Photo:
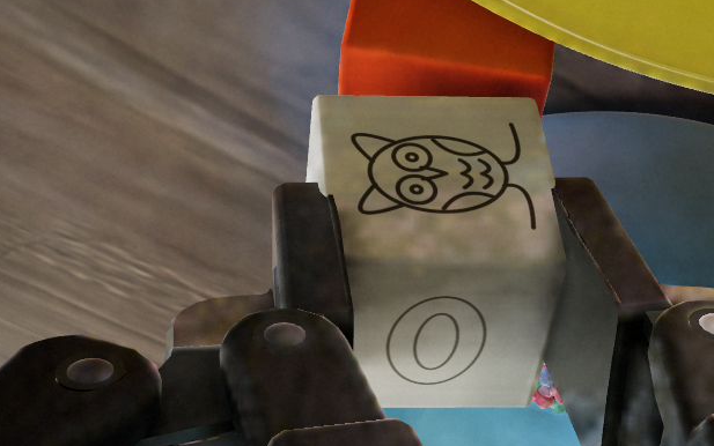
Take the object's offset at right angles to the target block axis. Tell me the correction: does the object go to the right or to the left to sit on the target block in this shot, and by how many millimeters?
To the right, 2.2 millimeters

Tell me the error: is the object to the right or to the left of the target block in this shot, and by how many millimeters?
To the left, 2.2 millimeters

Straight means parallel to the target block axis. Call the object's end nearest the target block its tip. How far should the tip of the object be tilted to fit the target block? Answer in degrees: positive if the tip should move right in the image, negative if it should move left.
+12.3°

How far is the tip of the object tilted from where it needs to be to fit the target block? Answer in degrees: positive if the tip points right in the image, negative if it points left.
-12.3°

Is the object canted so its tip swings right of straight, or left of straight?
Left

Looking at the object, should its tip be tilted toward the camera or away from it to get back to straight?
toward

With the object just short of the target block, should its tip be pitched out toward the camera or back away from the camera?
Out toward the camera

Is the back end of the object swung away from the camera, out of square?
No
